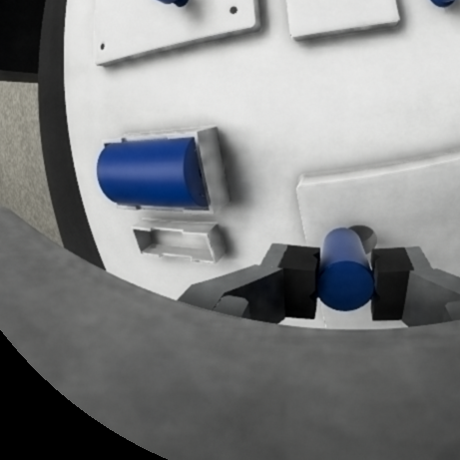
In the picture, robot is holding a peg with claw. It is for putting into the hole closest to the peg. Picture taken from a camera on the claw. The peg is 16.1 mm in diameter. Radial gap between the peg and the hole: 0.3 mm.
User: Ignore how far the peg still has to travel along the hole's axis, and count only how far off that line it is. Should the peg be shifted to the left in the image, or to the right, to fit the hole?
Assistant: It should be shifted to the right.
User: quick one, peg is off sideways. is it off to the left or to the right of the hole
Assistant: to the left
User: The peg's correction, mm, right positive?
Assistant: 7 mm
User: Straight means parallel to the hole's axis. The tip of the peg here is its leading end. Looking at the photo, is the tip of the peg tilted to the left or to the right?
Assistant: To the left.
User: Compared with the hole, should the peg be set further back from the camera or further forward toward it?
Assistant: Further back
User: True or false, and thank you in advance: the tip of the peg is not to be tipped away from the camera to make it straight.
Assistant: True
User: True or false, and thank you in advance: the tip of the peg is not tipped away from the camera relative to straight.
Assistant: False
